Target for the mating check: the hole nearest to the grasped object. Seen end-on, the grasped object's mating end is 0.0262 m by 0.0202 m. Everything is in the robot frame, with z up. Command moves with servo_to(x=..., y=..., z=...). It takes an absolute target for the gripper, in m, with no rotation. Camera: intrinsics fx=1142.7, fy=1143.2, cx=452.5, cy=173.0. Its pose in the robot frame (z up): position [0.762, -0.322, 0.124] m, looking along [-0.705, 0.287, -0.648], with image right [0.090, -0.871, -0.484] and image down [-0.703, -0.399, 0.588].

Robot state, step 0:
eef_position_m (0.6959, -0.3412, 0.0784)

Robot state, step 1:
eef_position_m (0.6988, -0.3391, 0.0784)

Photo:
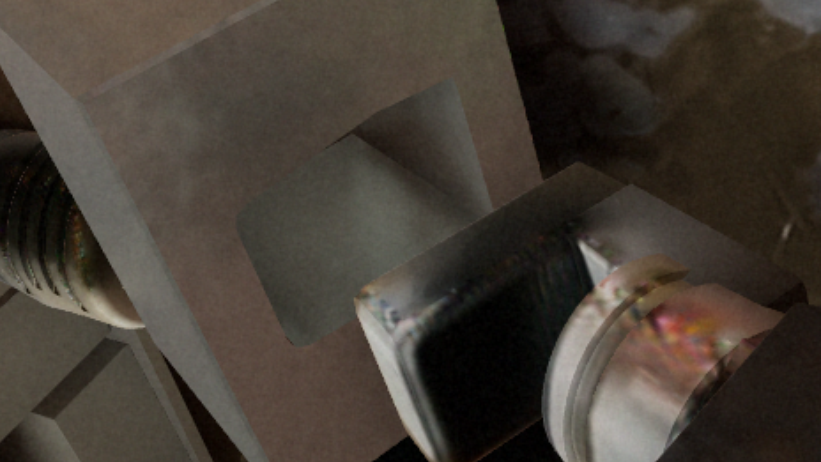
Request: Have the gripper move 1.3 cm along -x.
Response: servo_to(x=0.6858, y=-0.3391, z=0.0784)
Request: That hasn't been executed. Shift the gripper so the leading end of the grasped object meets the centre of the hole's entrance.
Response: servo_to(x=0.6879, y=-0.3200, z=0.0669)
